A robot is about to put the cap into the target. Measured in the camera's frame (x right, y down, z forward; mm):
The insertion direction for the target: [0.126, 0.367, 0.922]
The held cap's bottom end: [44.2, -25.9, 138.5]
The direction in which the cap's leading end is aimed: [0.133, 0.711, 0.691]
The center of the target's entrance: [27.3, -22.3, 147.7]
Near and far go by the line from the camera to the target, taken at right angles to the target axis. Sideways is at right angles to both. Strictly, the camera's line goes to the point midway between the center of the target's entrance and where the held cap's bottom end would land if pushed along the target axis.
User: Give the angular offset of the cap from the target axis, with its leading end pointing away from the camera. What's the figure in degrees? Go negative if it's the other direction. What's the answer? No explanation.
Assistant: -23

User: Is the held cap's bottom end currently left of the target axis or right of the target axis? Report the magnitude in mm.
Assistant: Right, 17.3 mm

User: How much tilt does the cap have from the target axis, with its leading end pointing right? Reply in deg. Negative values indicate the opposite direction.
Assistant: 7

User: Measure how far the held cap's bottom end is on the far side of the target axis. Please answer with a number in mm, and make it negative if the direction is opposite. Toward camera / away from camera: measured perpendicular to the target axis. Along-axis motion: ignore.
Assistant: 4.6
